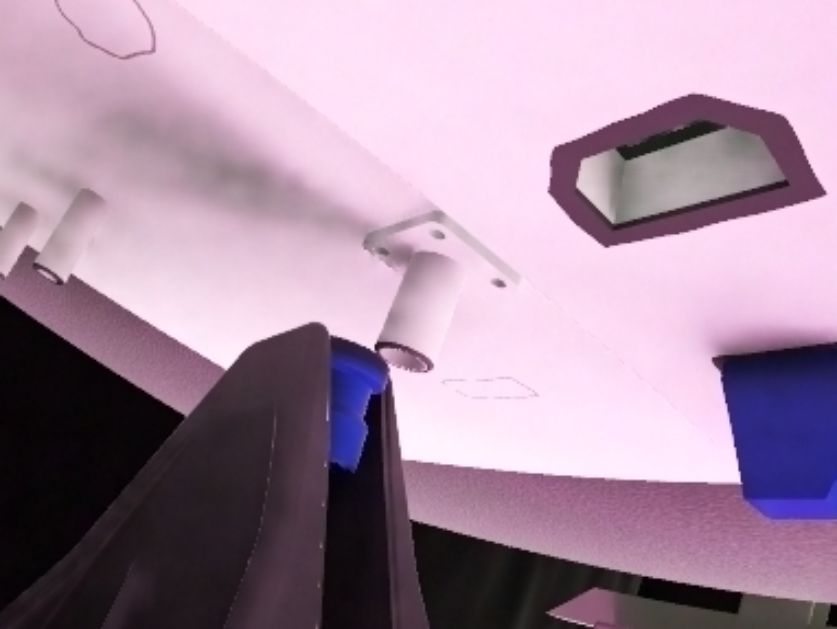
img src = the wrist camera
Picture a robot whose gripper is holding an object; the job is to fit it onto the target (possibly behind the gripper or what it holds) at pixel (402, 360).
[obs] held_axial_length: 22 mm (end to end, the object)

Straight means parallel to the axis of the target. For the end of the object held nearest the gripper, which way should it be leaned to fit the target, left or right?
left
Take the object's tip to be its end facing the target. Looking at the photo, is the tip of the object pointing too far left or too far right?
It's pointing too far left.
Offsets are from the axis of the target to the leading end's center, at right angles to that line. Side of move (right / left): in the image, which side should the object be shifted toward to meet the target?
Right
